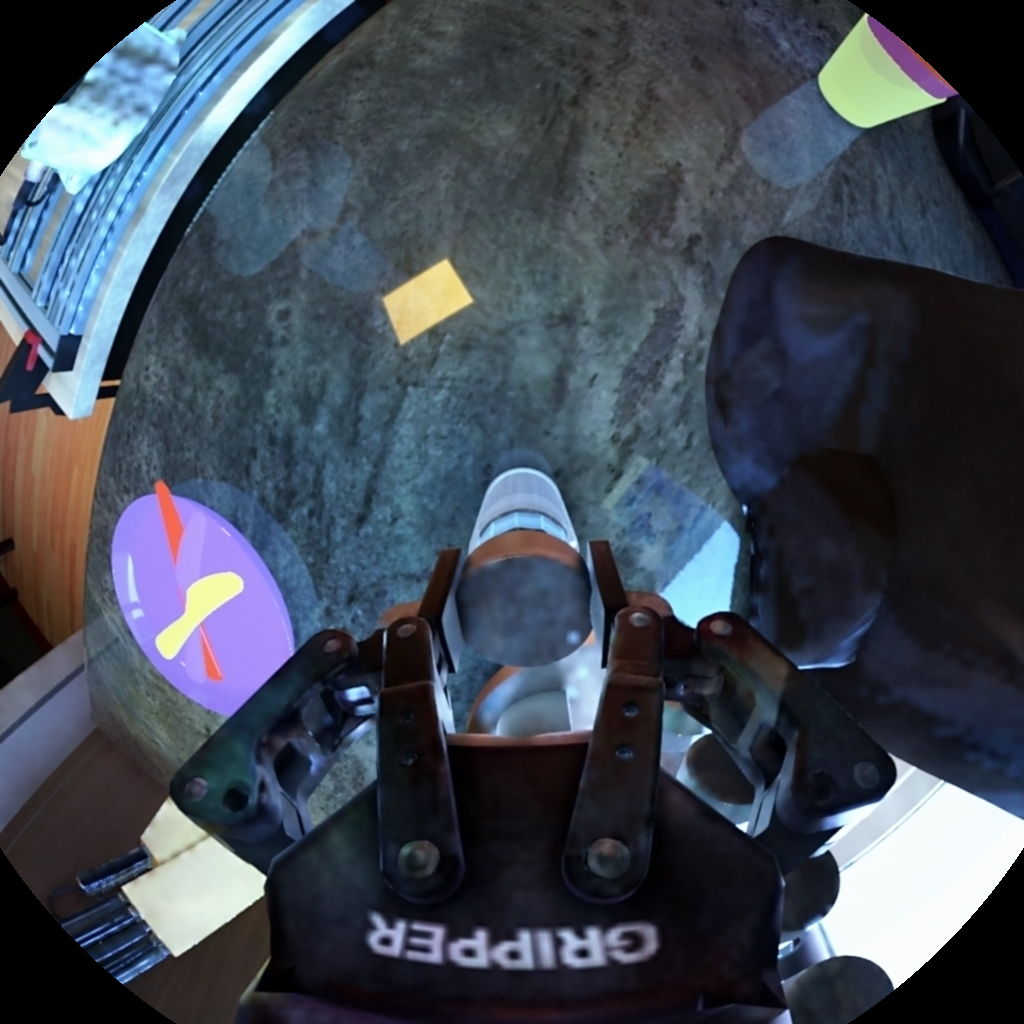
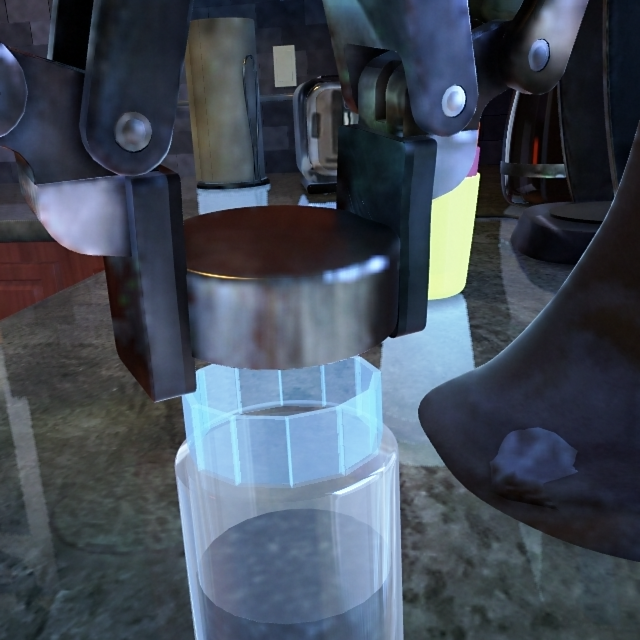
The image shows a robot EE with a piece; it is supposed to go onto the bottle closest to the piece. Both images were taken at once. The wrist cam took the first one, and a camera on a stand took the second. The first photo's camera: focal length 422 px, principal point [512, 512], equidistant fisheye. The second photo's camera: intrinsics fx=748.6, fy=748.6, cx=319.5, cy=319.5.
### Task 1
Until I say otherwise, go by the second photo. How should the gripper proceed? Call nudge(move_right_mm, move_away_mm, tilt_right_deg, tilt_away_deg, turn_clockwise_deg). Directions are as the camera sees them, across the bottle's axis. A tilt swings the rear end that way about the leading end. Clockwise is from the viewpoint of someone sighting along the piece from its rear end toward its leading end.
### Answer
nudge(-0.2, 0.0, -2, 8, 0)
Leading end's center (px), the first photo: [525, 588]
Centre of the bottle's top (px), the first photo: [524, 572]
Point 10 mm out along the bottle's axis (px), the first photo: [524, 585]
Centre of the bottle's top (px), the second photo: [281, 379]
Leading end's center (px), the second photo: [278, 317]
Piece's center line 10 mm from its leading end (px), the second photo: [277, 265]
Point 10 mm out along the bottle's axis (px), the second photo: [278, 328]
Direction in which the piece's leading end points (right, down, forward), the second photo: [0.01, 0.92, 0.40]
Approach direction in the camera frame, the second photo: [0.05, 0.96, 0.28]
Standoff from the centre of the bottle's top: 12 mm
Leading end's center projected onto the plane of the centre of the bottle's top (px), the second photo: [283, 379]
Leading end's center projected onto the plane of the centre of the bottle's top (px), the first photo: [524, 572]
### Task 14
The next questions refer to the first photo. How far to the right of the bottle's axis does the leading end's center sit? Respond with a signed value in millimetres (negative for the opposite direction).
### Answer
0
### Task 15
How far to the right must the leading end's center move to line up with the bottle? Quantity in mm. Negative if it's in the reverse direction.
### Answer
0
